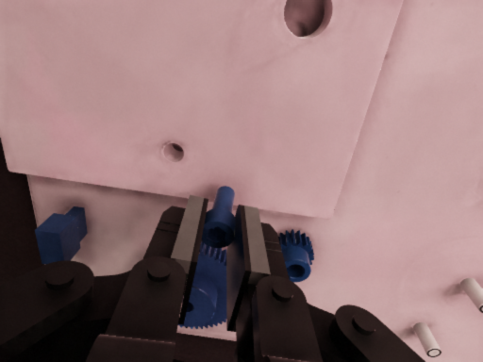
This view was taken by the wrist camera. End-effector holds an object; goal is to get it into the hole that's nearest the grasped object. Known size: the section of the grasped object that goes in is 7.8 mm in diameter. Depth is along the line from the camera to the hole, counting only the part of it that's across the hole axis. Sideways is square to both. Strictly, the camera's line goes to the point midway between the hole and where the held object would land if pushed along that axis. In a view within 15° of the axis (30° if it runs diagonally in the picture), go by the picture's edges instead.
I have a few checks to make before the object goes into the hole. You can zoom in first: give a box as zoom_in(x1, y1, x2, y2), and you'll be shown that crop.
zoom_in(130, 110, 340, 320)
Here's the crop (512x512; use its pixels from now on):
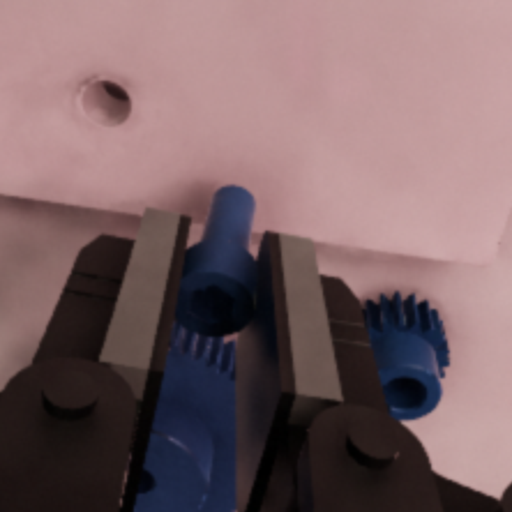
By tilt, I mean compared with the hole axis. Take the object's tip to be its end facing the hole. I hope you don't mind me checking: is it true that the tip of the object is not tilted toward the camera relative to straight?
No
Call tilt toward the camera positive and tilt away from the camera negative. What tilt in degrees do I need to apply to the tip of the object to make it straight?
-4°
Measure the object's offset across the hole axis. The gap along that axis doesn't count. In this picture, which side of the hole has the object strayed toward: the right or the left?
It has strayed toward the right.
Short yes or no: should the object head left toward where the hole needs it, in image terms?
Yes
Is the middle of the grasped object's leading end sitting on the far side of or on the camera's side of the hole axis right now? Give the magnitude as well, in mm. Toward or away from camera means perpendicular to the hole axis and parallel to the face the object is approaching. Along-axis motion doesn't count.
Far side, 4 mm
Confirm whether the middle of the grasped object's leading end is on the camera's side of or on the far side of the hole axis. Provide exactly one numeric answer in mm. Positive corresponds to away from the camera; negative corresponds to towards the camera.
4
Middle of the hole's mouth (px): (106,104)
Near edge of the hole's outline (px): (113,83)
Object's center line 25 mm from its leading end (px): (213,298)
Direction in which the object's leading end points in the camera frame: [0.07, -0.51, 0.86]
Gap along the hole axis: 8 mm
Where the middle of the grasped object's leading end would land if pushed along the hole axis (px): (238,181)
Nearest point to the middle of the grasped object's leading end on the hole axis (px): (93,122)
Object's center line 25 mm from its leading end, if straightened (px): (215,288)
